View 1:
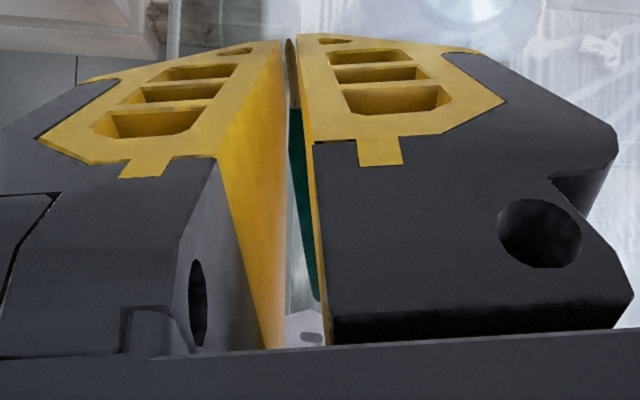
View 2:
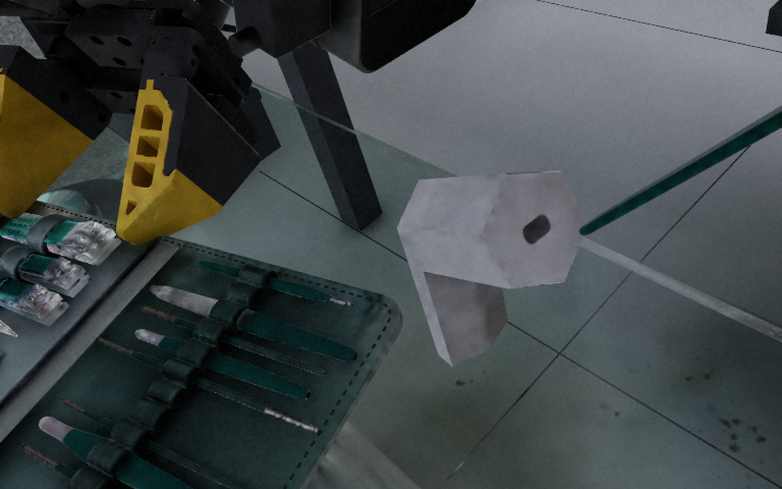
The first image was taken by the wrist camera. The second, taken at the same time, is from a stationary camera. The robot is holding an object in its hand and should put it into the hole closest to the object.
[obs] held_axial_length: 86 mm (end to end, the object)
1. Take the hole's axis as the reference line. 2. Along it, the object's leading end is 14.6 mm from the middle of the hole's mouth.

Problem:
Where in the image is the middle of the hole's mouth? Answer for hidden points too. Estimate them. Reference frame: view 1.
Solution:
(311, 337)
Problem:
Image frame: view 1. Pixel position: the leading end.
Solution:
(318, 299)
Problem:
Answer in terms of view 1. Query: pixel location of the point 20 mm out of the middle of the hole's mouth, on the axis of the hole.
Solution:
(322, 285)
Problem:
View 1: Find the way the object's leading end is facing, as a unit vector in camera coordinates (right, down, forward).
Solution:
[0.07, 0.69, 0.72]
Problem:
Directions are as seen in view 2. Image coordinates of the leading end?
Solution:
(582, 231)
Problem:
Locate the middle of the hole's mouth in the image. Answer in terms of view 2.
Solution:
(536, 229)
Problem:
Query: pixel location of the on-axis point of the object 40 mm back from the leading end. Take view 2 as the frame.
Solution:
(758, 129)
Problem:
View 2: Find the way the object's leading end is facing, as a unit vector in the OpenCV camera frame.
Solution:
[-0.39, 0.35, 0.85]
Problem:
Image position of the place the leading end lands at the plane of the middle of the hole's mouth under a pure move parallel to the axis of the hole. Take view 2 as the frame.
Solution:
(537, 229)
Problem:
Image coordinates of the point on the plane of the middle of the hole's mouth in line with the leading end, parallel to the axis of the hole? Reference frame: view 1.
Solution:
(311, 337)
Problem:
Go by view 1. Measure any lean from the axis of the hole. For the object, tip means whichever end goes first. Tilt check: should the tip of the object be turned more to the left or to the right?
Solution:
left
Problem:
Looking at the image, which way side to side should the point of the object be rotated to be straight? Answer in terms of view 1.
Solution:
Left
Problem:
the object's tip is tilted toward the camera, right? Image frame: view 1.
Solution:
no
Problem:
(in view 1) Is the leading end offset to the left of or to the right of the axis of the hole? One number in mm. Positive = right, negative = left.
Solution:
-0.2
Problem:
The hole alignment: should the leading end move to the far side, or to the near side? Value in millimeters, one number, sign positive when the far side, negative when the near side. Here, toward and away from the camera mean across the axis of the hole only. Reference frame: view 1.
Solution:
0.0
